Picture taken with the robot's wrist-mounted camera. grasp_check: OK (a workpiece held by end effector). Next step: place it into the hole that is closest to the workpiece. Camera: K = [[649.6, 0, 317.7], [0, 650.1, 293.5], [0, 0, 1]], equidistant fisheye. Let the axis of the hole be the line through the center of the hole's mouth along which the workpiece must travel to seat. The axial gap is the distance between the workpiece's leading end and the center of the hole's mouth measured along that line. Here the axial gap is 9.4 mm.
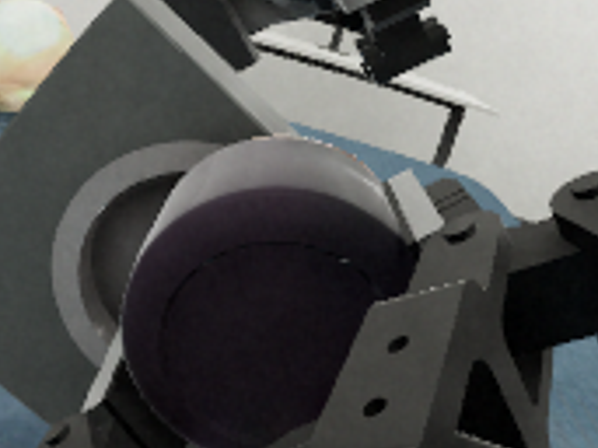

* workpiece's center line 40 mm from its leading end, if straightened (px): [278, 343]
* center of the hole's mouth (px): [193, 287]
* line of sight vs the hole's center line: 26°
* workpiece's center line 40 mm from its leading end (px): [278, 344]
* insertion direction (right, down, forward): [-0.03, -0.43, 0.90]
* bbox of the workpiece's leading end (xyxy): [160, 134, 403, 364]
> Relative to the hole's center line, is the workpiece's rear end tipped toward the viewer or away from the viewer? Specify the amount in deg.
0°
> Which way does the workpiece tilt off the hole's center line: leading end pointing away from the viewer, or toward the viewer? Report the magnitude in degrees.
0°
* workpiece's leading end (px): [282, 257]
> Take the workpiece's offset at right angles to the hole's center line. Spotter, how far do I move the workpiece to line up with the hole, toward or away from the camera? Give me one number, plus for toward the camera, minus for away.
-16.7 mm
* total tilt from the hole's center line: 0°
